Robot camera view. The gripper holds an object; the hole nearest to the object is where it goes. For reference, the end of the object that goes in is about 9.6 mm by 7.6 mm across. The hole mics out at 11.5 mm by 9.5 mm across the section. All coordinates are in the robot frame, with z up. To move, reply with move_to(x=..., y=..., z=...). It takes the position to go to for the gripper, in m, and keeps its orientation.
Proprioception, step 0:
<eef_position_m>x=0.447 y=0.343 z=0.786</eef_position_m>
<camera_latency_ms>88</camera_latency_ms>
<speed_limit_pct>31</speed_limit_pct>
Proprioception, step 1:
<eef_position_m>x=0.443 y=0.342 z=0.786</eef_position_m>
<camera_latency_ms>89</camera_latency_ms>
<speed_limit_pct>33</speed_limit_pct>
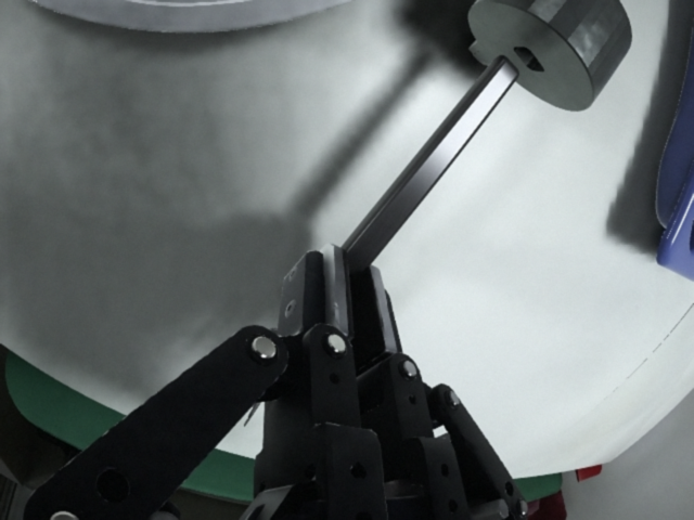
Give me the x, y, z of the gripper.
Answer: x=0.443 y=0.342 z=0.786

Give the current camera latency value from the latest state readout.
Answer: 89 ms

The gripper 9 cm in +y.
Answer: move_to(x=0.443, y=0.432, z=0.786)
